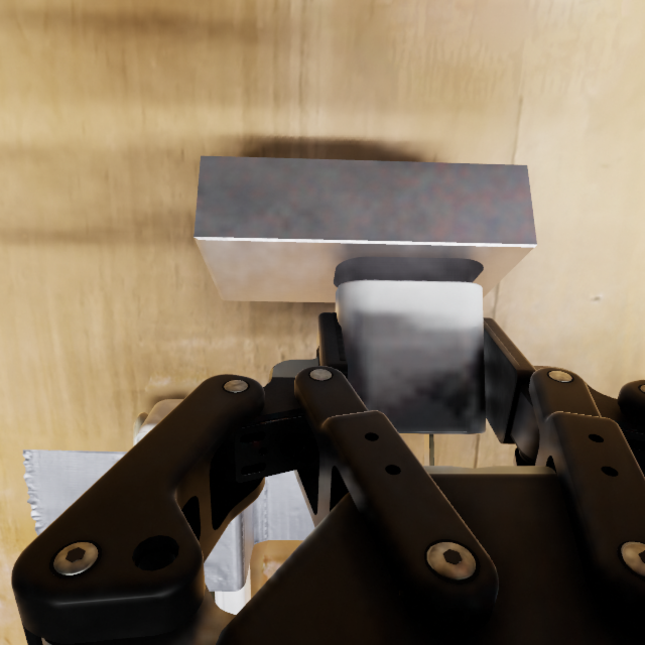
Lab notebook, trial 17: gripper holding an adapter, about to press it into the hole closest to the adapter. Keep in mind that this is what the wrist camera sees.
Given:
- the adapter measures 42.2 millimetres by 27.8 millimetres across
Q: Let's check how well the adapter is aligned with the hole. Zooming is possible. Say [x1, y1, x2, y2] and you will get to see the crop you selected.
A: [220, 190, 530, 500]
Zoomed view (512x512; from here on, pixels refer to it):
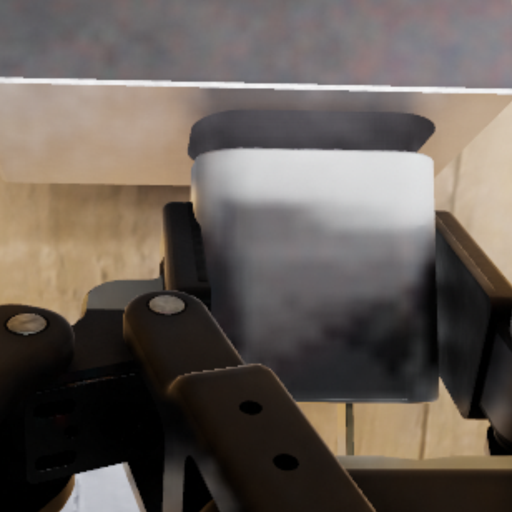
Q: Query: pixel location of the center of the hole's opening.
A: (306, 143)
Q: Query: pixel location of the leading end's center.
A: (307, 164)
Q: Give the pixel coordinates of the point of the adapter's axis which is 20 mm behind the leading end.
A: (308, 273)
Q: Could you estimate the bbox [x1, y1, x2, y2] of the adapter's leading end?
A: [190, 147, 430, 178]
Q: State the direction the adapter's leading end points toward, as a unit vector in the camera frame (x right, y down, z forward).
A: [0.01, -0.99, 0.12]
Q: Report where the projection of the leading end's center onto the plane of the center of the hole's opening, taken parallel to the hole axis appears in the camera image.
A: (306, 142)
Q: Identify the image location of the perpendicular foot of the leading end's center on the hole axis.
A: (307, 164)
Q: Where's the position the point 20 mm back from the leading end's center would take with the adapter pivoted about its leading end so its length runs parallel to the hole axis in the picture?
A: (312, 270)
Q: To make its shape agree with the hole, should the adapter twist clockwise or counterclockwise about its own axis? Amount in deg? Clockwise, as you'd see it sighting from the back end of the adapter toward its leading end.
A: 1° counterclockwise
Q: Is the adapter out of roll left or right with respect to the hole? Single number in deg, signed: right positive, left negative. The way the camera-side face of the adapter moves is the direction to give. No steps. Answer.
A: +1
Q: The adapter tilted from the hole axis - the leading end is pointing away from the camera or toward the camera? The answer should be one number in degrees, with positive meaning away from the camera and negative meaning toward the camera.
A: -9
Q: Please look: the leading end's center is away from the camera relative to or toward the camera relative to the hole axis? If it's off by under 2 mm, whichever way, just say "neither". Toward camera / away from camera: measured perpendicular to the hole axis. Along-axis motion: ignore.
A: neither
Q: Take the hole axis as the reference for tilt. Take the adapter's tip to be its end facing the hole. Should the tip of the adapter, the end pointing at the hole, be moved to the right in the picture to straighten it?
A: No
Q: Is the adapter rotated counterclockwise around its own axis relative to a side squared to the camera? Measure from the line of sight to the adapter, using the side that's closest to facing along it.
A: no
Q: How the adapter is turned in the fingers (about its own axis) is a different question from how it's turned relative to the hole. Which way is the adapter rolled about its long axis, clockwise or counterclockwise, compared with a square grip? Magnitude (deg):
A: 0°
